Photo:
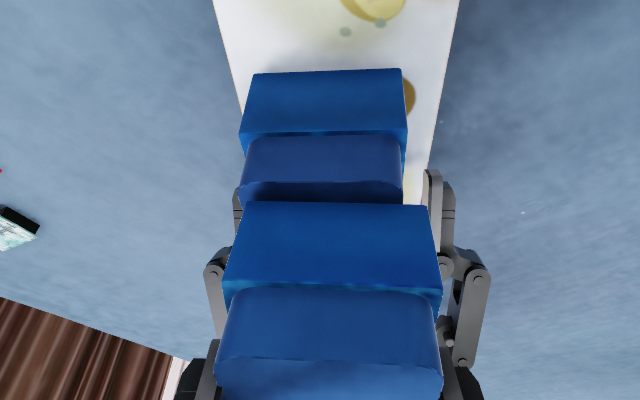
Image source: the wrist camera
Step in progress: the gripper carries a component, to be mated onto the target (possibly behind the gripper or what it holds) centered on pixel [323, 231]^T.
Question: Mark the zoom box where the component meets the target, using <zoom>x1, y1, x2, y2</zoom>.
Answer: <zoom>160, 50, 510, 400</zoom>
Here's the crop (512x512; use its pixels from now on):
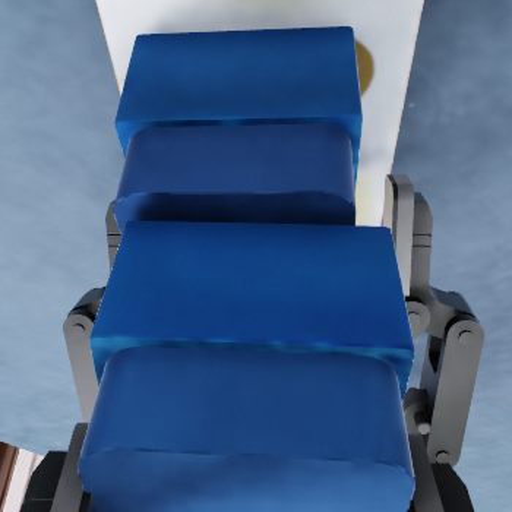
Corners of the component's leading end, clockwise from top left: (123, 219), (392, 226), (363, 396), (149, 387)
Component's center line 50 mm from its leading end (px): (247, 494)
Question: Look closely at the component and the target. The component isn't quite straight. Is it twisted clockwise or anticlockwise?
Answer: clockwise
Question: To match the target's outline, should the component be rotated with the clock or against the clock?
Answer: against
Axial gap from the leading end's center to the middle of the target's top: 10.0 mm
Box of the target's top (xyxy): [103, 190, 359, 322]
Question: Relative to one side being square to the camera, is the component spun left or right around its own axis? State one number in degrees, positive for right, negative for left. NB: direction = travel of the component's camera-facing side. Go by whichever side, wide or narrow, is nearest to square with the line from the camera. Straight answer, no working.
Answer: -1.6
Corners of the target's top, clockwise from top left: (103, 193), (359, 190), (347, 322), (151, 320)
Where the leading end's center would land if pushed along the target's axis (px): (257, 285)
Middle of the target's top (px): (239, 265)
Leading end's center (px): (256, 317)
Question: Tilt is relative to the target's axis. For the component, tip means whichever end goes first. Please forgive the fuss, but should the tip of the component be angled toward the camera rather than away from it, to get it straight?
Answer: Yes
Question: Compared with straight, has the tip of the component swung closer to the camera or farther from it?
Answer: farther
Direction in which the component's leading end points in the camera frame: [0.06, -0.61, 0.79]
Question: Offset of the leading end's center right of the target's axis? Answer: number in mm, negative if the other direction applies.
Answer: 5.2
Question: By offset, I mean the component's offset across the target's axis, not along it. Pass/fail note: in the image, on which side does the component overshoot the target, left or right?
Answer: Right
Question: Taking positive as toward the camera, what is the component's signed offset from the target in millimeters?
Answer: -9.3 mm
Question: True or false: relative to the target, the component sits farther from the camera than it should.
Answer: True
